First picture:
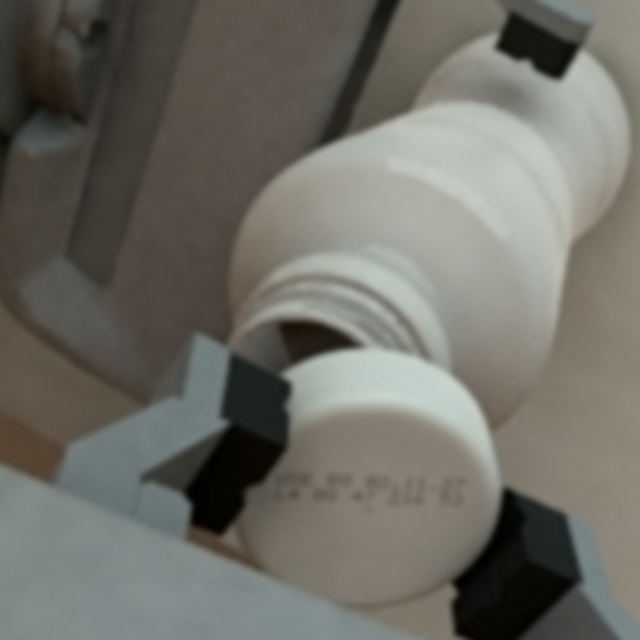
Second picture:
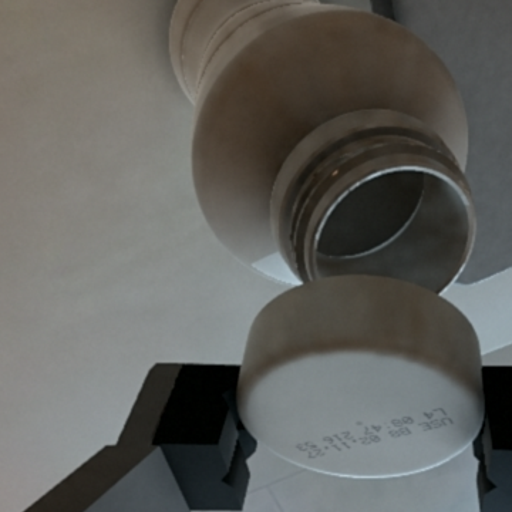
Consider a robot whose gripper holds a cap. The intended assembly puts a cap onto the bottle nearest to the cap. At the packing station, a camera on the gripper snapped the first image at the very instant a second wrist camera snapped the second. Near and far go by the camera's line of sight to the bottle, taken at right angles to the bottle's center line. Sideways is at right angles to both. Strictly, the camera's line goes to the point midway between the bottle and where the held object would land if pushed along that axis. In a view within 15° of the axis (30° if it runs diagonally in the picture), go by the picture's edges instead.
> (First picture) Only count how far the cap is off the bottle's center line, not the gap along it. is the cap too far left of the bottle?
no
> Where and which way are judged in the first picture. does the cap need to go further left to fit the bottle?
yes
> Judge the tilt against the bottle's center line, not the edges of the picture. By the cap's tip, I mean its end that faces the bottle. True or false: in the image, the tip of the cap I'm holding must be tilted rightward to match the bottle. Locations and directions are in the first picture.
True
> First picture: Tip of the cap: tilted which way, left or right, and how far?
21° to the left
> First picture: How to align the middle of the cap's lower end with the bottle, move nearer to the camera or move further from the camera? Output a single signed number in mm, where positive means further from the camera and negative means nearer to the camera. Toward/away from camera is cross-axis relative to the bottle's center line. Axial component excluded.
9.0
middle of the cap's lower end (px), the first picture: [361, 459]
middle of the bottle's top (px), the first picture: [308, 402]
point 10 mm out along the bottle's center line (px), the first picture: [285, 431]
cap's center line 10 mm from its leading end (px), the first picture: [366, 500]
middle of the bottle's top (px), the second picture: [395, 248]
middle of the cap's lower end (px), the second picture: [362, 356]
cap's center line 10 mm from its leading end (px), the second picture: [359, 407]
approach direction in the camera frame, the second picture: [-0.29, -0.57, 0.77]
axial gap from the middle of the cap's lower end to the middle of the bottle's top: 16.1 mm
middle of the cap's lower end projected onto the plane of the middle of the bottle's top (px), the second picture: [337, 303]
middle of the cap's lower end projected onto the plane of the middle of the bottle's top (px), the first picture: [394, 410]
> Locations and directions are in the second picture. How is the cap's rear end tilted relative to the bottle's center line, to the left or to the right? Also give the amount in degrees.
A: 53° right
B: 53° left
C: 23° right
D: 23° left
D
